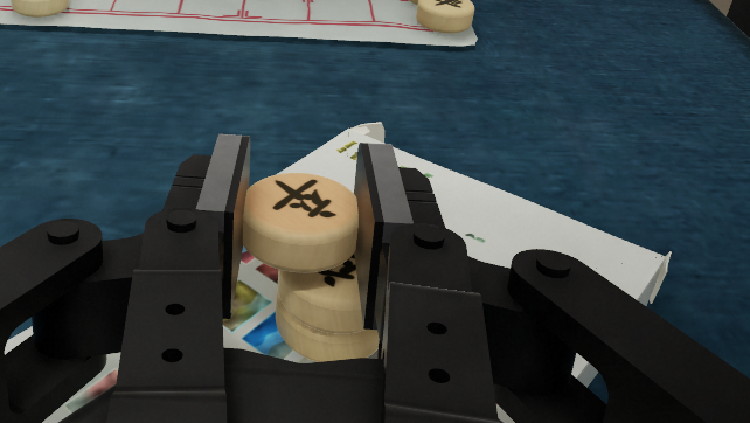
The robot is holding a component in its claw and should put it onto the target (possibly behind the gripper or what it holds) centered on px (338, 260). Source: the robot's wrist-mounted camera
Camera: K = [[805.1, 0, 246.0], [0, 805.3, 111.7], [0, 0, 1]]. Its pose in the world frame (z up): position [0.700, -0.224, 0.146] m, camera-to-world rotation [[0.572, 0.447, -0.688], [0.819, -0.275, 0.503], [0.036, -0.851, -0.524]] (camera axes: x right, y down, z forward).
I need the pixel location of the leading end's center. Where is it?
(298, 239)
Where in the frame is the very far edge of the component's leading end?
(303, 207)
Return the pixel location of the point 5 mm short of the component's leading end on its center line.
(300, 219)
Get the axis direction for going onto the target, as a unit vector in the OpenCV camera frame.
[-0.04, 0.85, 0.52]
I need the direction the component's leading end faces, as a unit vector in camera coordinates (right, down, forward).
[-0.03, 0.89, 0.45]
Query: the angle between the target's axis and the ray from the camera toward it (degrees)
49
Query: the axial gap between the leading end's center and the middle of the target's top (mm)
5
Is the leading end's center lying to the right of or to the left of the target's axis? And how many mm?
9 mm left
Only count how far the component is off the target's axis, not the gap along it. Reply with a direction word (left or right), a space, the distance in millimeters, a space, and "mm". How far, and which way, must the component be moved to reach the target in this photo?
right 9 mm
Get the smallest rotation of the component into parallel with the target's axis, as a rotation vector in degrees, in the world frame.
[2, 4, 0]
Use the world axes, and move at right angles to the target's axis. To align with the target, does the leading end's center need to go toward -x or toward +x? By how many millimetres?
6 mm +x
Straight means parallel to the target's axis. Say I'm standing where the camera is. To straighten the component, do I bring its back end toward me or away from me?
Toward
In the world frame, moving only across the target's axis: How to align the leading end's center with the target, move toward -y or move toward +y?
+y
